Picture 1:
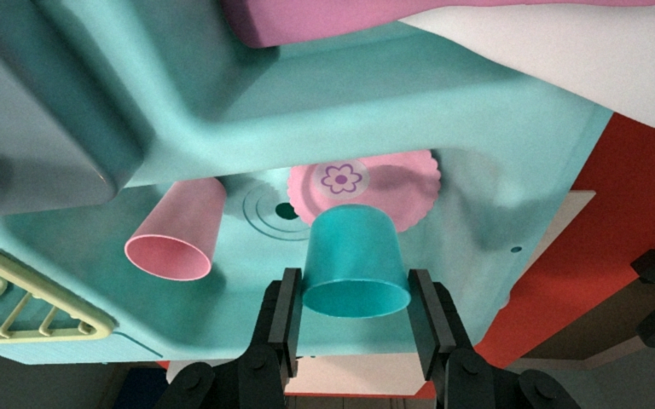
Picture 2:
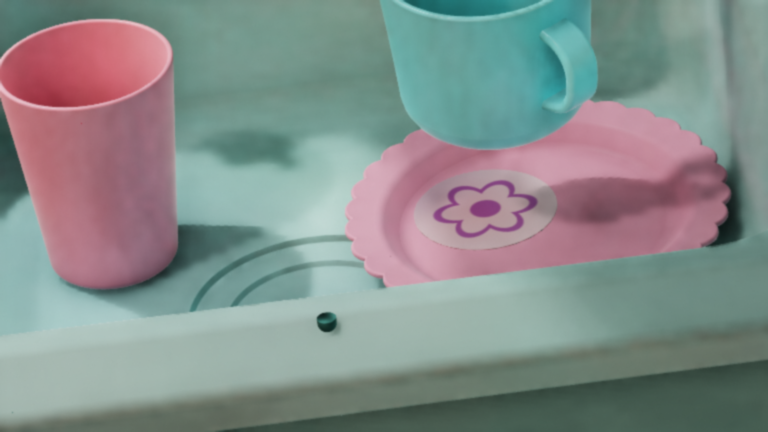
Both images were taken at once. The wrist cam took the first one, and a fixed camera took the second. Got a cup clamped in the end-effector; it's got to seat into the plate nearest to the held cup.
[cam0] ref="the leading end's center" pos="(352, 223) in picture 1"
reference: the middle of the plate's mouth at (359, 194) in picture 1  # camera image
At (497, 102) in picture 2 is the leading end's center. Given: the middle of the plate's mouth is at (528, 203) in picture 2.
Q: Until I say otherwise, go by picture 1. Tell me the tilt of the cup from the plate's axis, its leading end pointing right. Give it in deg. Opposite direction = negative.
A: 1
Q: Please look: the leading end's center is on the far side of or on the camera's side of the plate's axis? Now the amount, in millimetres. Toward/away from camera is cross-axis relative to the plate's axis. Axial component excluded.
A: Camera's side, 4.1 mm
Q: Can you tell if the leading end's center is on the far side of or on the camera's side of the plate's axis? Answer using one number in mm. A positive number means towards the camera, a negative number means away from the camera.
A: 4.1
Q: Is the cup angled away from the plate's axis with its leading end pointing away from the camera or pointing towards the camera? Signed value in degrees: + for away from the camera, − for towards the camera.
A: -6
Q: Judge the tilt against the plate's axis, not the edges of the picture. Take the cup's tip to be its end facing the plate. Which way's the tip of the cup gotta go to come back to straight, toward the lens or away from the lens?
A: Away
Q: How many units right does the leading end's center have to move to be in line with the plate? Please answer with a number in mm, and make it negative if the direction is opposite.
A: 5.1
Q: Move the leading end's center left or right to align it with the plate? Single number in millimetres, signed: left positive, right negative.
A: -5.1
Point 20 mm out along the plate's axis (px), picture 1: (361, 219)
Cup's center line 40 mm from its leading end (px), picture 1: (354, 298)
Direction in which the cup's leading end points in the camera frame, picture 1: [0.02, -0.79, 0.61]
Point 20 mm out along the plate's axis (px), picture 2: (522, 131)
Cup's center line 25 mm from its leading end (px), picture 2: (488, 14)
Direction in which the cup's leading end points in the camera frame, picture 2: [0.11, 0.76, 0.64]
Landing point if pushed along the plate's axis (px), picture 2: (505, 196)
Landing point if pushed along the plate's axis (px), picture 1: (350, 190)
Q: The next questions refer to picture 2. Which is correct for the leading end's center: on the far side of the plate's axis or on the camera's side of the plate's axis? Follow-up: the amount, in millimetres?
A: Far side, 4.0 mm
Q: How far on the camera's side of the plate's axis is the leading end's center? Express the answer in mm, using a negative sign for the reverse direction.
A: -4.0
